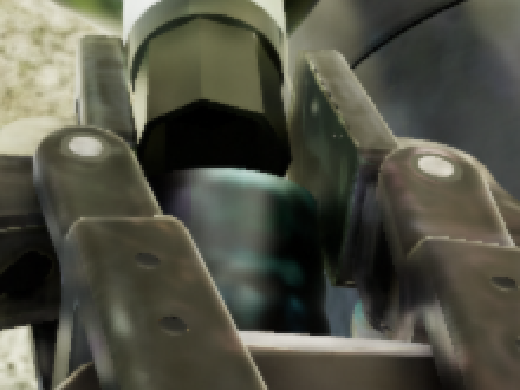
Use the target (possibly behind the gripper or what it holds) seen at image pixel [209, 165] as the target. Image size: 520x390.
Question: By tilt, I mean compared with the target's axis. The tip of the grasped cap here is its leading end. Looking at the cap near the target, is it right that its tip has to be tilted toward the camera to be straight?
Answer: No
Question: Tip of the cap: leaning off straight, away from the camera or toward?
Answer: Toward
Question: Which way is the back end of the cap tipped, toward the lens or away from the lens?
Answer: Away from the lens
